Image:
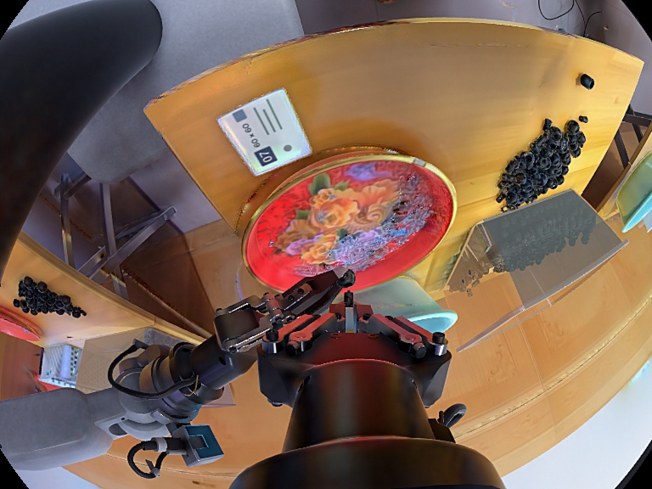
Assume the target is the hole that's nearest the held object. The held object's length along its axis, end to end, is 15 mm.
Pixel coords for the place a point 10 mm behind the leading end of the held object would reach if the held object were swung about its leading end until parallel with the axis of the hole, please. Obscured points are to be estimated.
(351, 300)
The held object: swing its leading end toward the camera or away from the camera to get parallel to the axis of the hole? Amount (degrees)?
Hard to tell from this view: probably between 6° away and 33° away. I'd look again from closer, or from another side.
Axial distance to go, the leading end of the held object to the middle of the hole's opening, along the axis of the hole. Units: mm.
4.2 mm
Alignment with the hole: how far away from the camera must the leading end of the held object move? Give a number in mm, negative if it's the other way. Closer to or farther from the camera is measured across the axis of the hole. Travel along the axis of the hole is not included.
-2.2
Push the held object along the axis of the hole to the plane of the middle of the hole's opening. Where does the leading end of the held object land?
(347, 286)
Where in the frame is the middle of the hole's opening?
(347, 285)
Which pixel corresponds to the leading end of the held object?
(348, 290)
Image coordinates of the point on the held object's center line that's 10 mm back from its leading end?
(348, 301)
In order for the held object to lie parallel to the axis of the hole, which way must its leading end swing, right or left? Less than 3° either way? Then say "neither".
Left
